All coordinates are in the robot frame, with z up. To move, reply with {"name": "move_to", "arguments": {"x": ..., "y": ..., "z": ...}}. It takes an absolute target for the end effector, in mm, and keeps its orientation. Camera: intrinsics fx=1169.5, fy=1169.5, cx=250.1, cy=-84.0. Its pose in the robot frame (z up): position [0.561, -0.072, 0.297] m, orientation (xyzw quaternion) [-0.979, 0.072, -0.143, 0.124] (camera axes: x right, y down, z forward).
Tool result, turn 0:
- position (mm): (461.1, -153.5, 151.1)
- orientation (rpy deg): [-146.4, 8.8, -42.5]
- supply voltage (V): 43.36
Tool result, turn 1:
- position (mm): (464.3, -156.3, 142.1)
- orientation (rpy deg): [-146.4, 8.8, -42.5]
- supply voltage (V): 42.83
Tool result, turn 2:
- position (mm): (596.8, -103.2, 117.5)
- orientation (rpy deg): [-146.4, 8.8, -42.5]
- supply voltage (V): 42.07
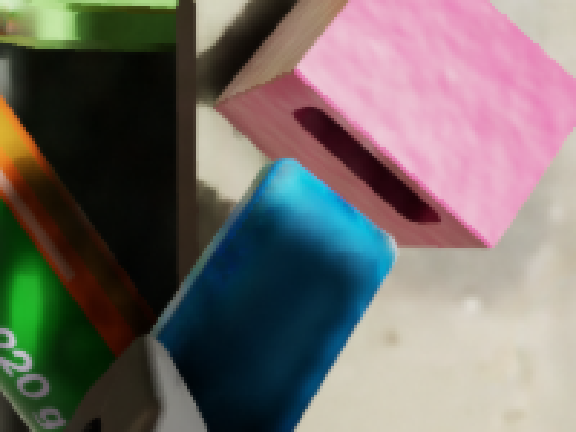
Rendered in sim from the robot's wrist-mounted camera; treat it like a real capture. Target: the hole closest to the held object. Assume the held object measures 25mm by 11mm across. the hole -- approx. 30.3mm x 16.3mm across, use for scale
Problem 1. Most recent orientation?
[-146.4, 8.8, -42.5]
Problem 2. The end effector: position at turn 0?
(461.1, -153.5, 151.1)
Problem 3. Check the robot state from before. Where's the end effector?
(596.8, -103.2, 117.5)
